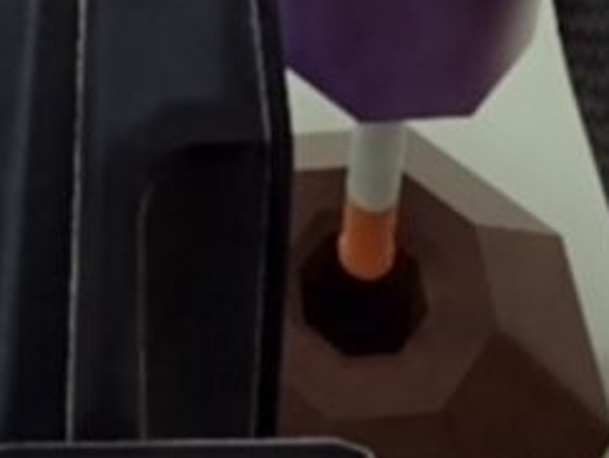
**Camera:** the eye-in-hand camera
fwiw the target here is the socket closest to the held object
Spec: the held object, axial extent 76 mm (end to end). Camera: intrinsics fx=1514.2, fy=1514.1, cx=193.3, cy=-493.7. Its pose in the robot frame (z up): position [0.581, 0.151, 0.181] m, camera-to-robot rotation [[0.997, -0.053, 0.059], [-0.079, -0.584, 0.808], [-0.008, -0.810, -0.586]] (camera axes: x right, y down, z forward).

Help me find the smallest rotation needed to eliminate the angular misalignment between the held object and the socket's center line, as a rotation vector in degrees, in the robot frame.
[-1, 0, 0]
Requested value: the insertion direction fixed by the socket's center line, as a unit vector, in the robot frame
[0.00, 0.00, -1.00]
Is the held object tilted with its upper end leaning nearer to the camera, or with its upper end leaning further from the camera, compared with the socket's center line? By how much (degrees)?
nearer, 1°
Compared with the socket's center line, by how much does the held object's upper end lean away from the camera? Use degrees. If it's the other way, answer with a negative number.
-1
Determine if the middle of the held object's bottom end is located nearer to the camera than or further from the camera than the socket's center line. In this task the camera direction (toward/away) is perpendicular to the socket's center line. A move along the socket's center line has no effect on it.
nearer
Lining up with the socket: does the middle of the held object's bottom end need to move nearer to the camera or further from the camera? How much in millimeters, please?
further, 1.9 mm
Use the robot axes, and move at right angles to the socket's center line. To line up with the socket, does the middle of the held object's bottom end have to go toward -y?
no
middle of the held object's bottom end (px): [364, 262]
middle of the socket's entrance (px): [363, 282]
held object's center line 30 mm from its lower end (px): [387, 55]
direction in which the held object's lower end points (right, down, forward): [0.01, 0.80, 0.60]
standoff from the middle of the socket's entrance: 7.1 mm
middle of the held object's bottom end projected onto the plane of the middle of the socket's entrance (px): [360, 304]
